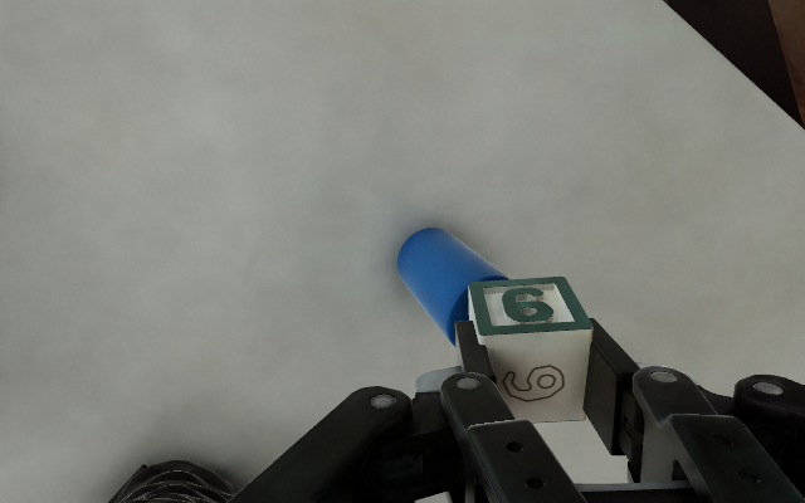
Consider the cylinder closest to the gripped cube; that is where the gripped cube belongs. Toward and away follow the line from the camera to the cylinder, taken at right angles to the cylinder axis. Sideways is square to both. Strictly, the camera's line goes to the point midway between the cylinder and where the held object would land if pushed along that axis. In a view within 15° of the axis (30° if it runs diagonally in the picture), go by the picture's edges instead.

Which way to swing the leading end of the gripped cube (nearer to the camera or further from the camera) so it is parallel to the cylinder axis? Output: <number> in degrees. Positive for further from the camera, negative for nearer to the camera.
-8

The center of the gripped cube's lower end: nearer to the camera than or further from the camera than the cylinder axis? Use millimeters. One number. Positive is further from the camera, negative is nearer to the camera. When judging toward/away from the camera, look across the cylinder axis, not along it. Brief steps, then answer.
Leading end at [515, 321], cylinder at [488, 318]
Gap along the axis ≈ 7.5 mm
Pushed straight on, it lands at [504, 311]
Its miss has a component of 6.6 px further from the camera
Scale that way ≈ 2.49 px/mm
Offset = 6.6 / 2.49 = 2.7 mm
=> 2.7

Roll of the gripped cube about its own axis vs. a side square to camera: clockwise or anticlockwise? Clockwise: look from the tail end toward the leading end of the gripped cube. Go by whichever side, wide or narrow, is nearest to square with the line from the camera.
Clockwise

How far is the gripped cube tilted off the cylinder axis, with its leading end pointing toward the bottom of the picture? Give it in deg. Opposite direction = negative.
-16
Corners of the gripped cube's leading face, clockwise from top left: [467, 281], [564, 275], [560, 357], [469, 362]
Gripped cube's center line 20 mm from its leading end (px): [527, 357]
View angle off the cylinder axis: 36 degrees
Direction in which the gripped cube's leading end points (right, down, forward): [0.00, -0.41, 0.91]
